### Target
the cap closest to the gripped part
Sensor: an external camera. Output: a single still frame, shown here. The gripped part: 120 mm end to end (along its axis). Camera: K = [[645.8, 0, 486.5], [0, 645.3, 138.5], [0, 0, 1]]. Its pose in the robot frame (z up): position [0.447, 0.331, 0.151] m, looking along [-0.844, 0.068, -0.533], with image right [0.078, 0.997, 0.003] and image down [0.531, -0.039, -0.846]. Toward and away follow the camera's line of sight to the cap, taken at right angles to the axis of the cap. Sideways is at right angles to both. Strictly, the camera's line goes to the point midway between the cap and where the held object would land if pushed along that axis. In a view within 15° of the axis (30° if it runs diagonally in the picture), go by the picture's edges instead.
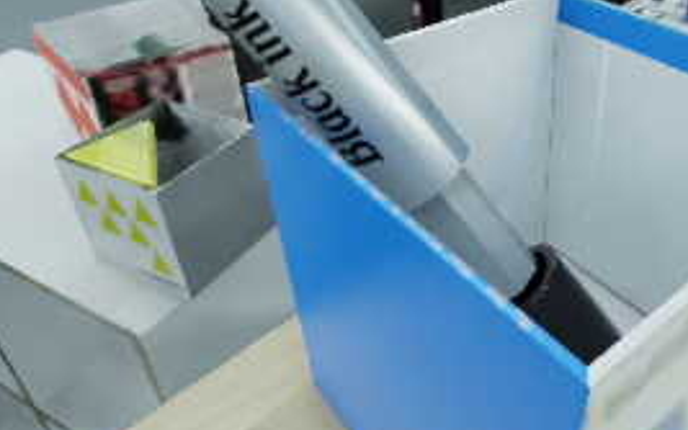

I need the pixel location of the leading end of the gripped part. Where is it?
(506,279)

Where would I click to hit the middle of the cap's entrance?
(514,281)

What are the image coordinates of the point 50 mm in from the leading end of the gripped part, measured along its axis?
(358,103)

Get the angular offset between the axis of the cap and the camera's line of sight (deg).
60 deg

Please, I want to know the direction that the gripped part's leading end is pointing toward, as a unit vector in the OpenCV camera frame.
[0.58, 0.75, 0.31]

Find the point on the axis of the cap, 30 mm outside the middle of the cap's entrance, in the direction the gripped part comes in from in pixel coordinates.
(429,185)

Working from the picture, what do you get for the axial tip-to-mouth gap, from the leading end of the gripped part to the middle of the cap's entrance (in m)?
0.0025 m

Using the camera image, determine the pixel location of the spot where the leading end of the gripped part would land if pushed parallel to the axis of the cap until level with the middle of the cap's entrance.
(513,286)

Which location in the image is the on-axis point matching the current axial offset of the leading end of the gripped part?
(508,274)

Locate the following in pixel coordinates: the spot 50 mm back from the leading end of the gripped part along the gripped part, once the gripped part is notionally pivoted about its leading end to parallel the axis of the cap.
(353,108)

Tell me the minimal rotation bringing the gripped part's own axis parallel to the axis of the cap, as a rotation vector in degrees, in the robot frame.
[1, 1, 1]

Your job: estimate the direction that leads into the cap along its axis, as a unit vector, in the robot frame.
[0.17, 0.59, -0.79]

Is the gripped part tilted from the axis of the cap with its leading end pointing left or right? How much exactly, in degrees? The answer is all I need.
Left, 1 deg

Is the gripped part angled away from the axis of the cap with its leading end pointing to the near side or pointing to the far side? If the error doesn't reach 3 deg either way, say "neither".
neither
